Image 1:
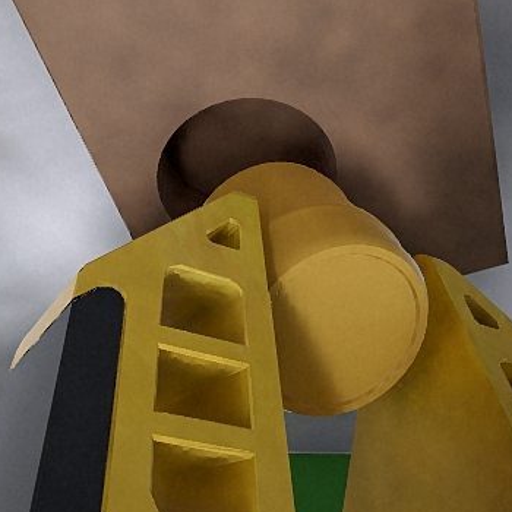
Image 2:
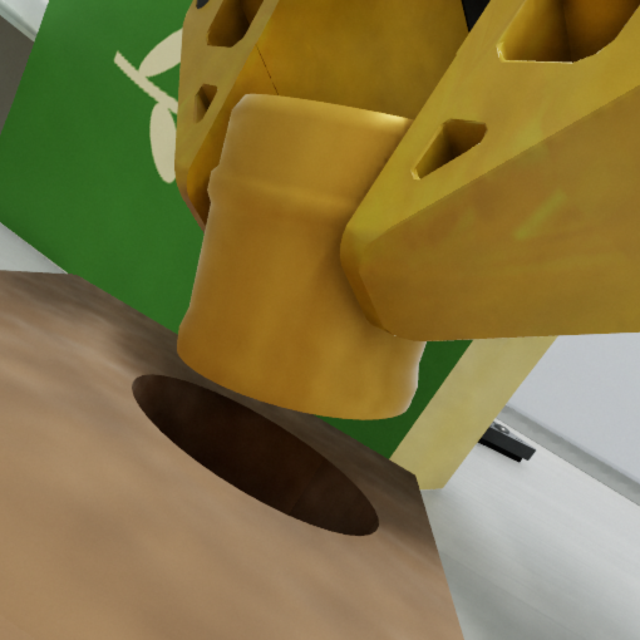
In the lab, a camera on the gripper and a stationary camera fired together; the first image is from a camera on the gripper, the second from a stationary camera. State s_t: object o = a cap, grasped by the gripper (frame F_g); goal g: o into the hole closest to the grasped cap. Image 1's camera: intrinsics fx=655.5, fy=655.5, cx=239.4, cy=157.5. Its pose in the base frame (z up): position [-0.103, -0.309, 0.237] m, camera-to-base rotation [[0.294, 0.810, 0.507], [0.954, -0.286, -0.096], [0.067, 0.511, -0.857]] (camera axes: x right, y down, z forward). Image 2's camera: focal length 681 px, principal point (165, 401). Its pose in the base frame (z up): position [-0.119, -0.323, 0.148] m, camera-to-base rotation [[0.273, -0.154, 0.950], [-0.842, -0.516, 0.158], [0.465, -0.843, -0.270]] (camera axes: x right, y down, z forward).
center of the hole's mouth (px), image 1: (247, 179)
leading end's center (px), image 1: (272, 242)
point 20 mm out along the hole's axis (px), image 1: (256, 239)
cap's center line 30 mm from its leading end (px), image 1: (330, 320)
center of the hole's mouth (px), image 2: (255, 446)
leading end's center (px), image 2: (291, 369)
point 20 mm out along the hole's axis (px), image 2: (334, 316)
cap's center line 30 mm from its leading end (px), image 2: (351, 151)
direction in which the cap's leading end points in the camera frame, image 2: [-0.19, 0.91, 0.36]
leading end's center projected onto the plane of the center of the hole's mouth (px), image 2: (256, 427)
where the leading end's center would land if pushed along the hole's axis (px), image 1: (266, 212)

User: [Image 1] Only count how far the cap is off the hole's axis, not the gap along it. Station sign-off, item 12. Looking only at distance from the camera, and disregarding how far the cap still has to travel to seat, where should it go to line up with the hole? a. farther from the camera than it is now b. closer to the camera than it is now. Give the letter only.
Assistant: b

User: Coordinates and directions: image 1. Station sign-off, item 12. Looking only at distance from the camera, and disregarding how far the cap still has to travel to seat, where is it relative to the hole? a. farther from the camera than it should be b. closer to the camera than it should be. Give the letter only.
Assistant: a

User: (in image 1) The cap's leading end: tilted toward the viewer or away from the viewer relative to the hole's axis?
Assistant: away

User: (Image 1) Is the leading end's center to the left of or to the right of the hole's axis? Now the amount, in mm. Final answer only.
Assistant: right, 2.9 mm

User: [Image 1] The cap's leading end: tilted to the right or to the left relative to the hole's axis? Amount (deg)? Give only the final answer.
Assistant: left, 13°

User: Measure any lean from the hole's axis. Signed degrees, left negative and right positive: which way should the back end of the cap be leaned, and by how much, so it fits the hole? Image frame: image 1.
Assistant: -13°

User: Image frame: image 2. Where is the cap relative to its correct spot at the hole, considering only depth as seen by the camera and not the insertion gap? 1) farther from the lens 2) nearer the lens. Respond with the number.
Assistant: 1

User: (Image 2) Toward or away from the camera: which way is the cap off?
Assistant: Away from the camera
